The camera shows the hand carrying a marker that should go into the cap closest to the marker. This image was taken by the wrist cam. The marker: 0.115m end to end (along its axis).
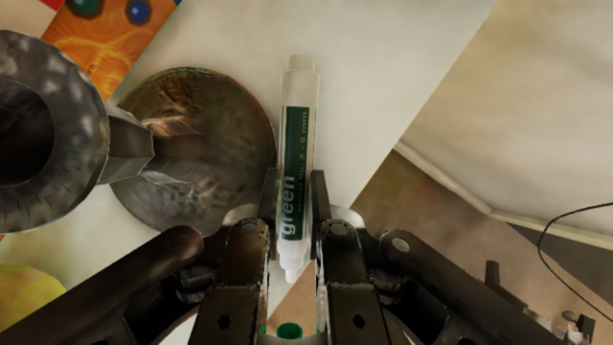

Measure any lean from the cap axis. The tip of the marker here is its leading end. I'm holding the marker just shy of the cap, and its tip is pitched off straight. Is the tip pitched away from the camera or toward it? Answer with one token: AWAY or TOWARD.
AWAY
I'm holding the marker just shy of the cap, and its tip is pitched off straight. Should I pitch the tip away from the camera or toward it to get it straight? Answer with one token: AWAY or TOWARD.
TOWARD
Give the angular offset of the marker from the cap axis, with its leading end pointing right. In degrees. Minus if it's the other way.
-1
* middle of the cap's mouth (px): [289, 330]
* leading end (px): [290, 282]
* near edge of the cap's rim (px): [289, 339]
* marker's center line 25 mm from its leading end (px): [292, 242]
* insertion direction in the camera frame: [-0.04, 1.00, 0.04]
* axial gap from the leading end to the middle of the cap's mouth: 27.3 mm
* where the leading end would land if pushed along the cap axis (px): [288, 330]
